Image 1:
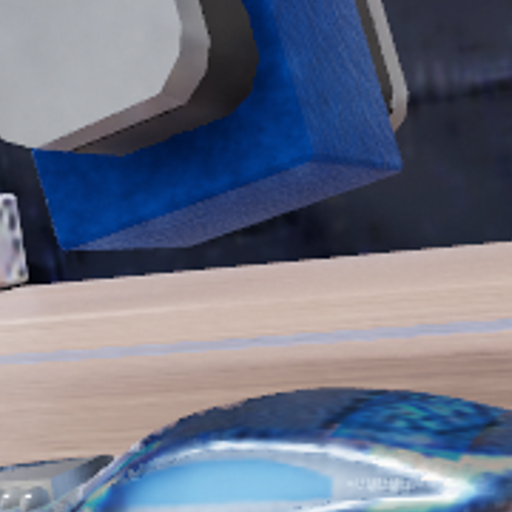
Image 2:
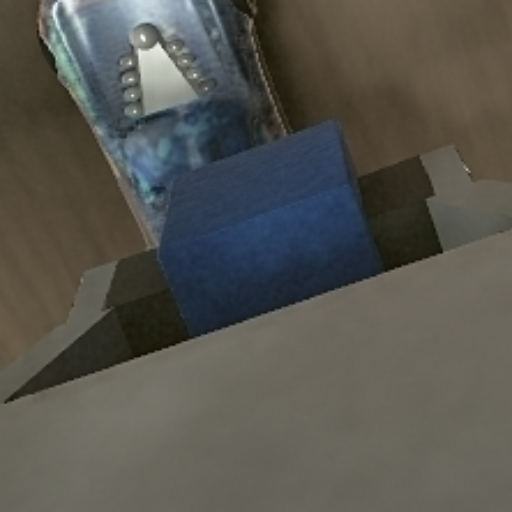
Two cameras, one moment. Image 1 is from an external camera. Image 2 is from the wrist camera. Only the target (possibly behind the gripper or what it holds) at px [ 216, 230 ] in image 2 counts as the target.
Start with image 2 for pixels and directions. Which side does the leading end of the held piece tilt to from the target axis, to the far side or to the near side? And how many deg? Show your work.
If it were straight, the held piece would be seen about 37° from end-on
It's seen about 24° from end-on
Its rear end leans 37 - 24 = 13° to the near side, so its leading end points to the far side
So: Far side, 13 deg
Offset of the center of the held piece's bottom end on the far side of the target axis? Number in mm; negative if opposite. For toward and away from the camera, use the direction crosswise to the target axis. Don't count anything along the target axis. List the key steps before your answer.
Image 2: leading end at [284, 223], target at [216, 230]
Image 1: leading end at [241, 209], target at [290, 400]
Let g be the gap along the axis, d the offset away from image 2's camera, and s the offset to the right in image 2
s ≈ 10.2 mm
In image 2 it looks -1.3 mm out along the axis: 0.61 g + 0.79 d - 0.04 s = -1.3
In image 1 it looks 17.9 mm out along the axis: 0.99 g - 0.11 d + 0.12 s = 17.9
Solving: g = 15.4 mm, d = -13.0 mm
So: -13.0
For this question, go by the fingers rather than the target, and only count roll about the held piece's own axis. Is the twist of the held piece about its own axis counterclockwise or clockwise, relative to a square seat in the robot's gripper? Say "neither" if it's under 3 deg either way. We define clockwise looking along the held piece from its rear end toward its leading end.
neither
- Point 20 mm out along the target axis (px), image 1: [260, 153]
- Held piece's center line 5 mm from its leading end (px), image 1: [226, 157]
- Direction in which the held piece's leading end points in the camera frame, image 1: [0.28, 0.96, 0.01]
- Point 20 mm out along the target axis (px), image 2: [211, 317]
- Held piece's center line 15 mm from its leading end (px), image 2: [286, 271]
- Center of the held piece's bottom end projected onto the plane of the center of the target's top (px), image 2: [282, 162]
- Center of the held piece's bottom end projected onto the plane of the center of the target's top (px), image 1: [262, 374]
